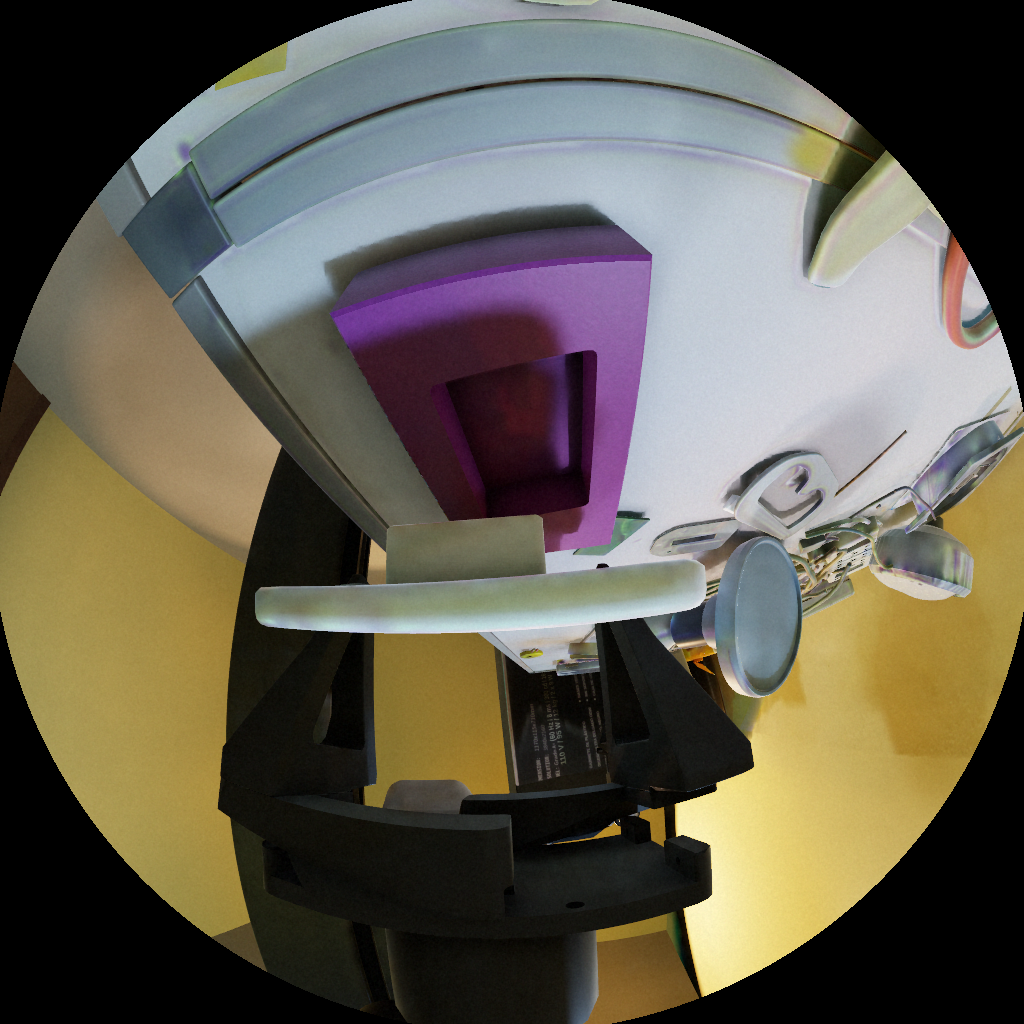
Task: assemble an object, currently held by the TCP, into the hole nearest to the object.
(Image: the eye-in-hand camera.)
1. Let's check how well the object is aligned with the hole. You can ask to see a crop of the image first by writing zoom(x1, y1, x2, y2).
zoom(180, 250, 640, 710)
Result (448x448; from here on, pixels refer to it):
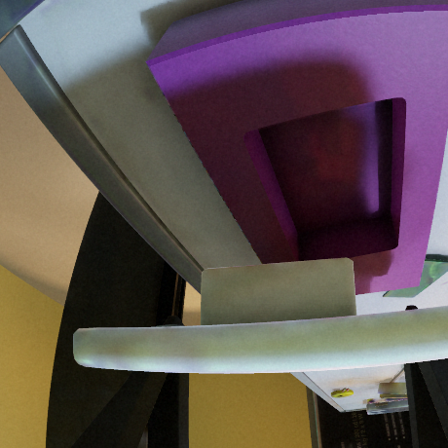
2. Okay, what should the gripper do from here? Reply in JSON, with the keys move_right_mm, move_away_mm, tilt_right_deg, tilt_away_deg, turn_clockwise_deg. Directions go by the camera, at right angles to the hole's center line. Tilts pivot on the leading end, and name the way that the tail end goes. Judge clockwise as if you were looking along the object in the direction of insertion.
{"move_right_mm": 15.9, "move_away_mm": -18.3, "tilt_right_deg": 0, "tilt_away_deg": -12, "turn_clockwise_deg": -7}
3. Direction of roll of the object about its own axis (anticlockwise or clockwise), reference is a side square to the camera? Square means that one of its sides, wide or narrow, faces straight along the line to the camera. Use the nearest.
Anticlockwise
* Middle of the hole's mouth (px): (338, 203)
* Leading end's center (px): (287, 287)
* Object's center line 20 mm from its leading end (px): (290, 356)
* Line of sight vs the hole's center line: 51 degrees
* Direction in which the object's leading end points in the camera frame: [-0.06, -0.95, 0.31]
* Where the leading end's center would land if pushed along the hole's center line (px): (286, 243)
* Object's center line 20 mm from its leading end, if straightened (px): (290, 354)
